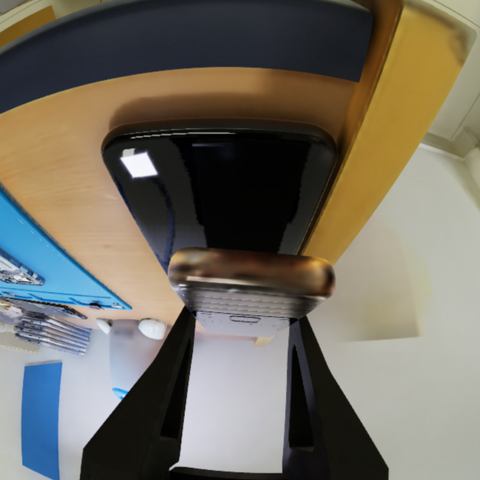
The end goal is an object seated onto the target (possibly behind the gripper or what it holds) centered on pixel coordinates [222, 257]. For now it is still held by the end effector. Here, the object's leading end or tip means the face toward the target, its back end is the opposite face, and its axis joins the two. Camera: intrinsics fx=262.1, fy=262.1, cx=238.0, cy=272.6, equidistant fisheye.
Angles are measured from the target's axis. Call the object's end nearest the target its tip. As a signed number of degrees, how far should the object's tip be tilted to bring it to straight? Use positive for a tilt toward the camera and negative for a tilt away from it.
-3.5°
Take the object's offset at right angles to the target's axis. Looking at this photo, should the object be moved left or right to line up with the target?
It should be moved left.
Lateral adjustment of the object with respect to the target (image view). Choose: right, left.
Left
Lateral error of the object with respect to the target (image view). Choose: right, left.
Right
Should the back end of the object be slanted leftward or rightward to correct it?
It should be slanted rightward.
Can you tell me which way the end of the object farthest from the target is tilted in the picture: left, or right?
Left
